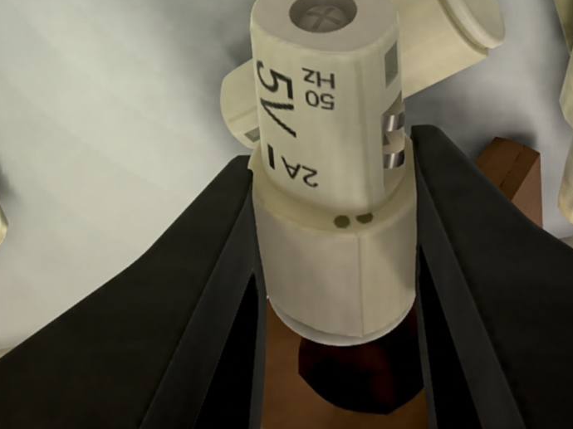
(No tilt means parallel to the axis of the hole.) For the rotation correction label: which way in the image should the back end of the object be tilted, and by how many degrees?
Left, 7°
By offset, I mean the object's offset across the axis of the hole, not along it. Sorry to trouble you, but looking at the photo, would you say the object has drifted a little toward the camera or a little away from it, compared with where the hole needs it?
toward
